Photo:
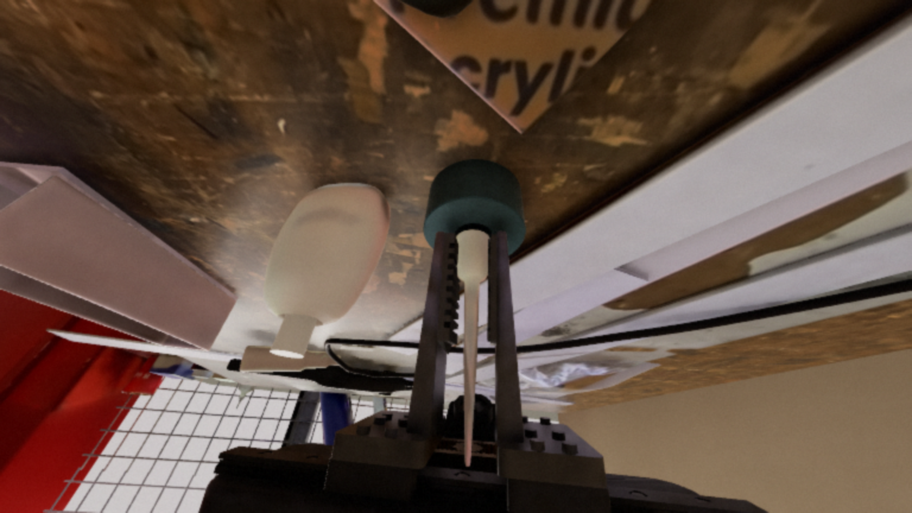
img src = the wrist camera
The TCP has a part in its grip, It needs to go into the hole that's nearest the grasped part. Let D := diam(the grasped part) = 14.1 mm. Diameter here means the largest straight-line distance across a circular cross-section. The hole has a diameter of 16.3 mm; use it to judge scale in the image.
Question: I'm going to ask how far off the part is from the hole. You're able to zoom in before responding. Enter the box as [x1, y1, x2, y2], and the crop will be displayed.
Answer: [380, 190, 560, 370]
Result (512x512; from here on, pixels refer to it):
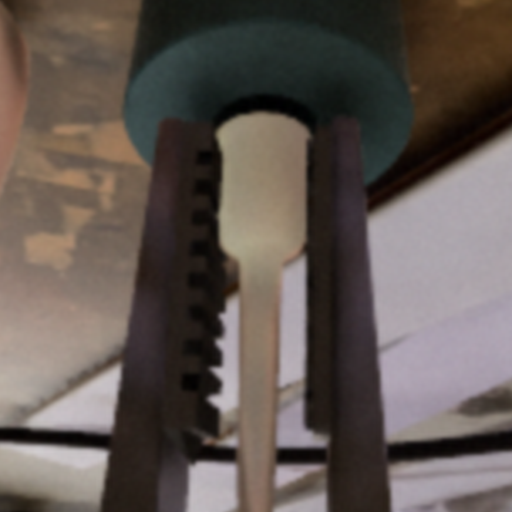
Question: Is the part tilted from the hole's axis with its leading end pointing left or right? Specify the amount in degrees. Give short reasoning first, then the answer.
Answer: Leading end at (263, 138)
50 mm back along its center line: (254, 491)
If it were straight, that would be at (250, 480)
The difference has a component of 4.8 px right
At about 8.56 px/mm, that's 4.8 / 8.56 = 0.6 mm
Its tail end leans asin(0.6 / 50) = 1° that way, so its leading end points left
=> 1° left
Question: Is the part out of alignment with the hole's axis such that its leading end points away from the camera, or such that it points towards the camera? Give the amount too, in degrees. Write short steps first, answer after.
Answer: Leading end at (263, 138)
50 mm back along its center line: (254, 491)
If it were straight, that would be at (250, 480)
The difference has a component of 14.4 px away from the camera
At about 2.27 px/mm, that's 14.4 / 2.27 = 6.3 mm
Its tail end leans asin(6.3 / 50) = 7° that way, so its leading end points towards the camera
=> 7° towards
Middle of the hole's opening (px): (265, 130)
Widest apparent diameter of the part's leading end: 94 px
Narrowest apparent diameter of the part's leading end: 50 px
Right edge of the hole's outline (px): (320, 132)
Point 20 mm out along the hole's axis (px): (261, 242)
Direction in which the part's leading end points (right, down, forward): [0.05, -0.88, 0.47]
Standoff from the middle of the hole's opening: 1.9 mm
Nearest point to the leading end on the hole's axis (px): (265, 139)
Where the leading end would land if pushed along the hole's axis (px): (263, 129)
